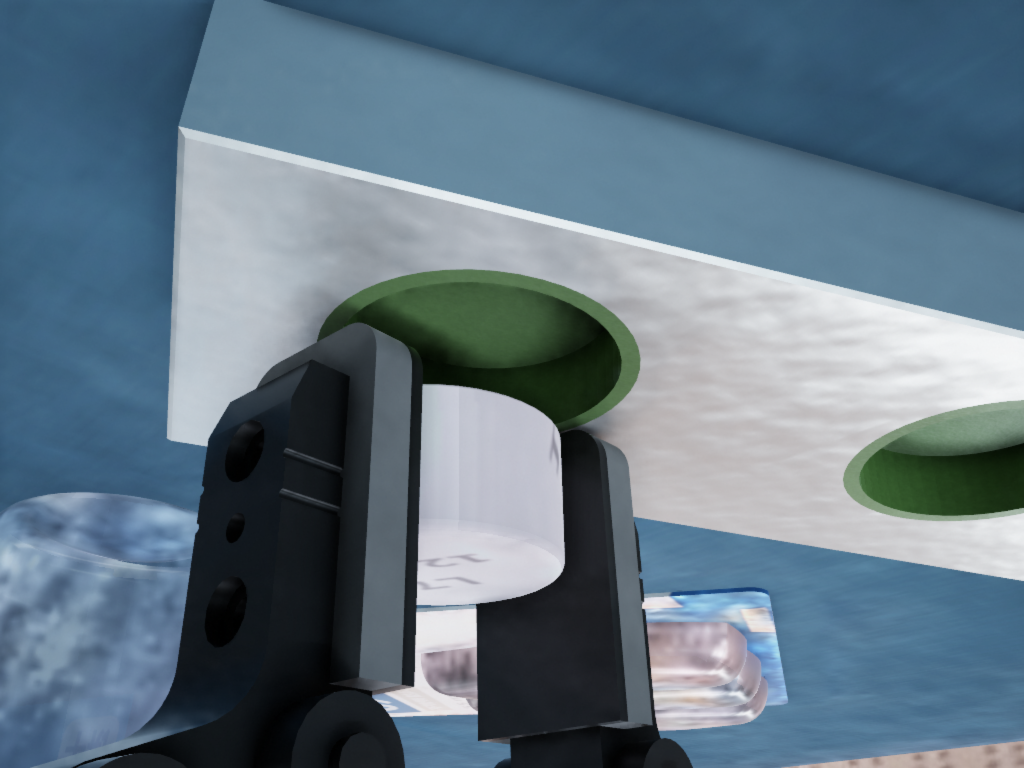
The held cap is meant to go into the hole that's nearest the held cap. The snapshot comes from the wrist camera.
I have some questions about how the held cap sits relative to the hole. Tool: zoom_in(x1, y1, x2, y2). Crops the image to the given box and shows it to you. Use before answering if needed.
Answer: zoom_in(60, 140, 630, 710)
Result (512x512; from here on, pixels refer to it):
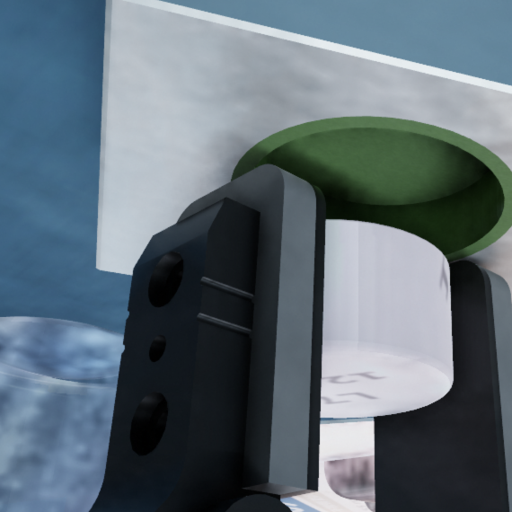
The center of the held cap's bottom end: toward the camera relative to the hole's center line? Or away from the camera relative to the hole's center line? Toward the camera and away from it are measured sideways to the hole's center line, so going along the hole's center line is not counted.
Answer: away
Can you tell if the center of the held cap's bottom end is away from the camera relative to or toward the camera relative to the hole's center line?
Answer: away
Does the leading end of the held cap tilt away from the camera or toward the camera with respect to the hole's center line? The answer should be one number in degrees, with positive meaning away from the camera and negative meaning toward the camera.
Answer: -3
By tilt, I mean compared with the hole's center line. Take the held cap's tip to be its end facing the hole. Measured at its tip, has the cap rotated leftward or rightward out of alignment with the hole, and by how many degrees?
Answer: Leftward, 3°
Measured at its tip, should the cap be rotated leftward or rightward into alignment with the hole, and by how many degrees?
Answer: Rightward, 3°
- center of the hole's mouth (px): (376, 203)
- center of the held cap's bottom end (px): (335, 270)
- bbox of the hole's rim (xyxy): [247, 127, 504, 262]
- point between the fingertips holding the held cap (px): (352, 286)
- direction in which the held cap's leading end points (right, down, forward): [0.00, -0.89, 0.46]
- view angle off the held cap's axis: 66 degrees
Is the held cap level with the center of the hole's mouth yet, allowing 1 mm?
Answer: no
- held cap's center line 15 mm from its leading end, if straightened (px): (327, 370)
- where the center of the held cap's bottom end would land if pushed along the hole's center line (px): (338, 233)
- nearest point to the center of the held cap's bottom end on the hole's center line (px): (373, 242)
